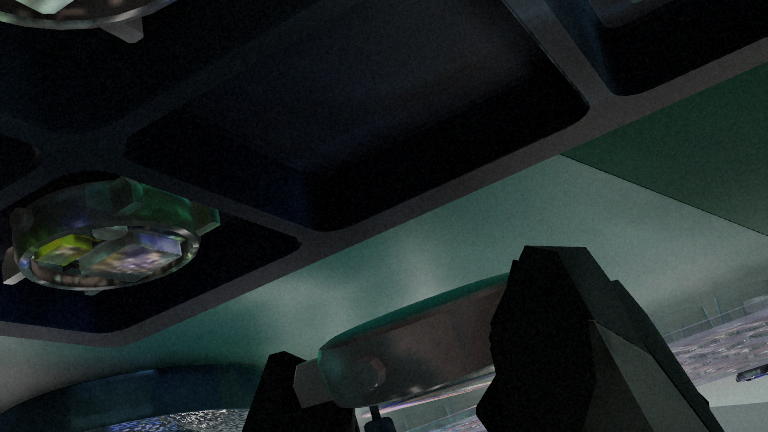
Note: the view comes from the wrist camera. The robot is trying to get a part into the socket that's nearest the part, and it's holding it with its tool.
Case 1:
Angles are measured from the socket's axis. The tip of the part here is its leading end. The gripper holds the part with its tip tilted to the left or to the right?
The tip is tilted to the left.
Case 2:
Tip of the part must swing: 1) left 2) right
2
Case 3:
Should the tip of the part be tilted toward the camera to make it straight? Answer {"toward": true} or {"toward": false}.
{"toward": false}
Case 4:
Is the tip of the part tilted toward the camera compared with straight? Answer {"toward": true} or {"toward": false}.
{"toward": true}
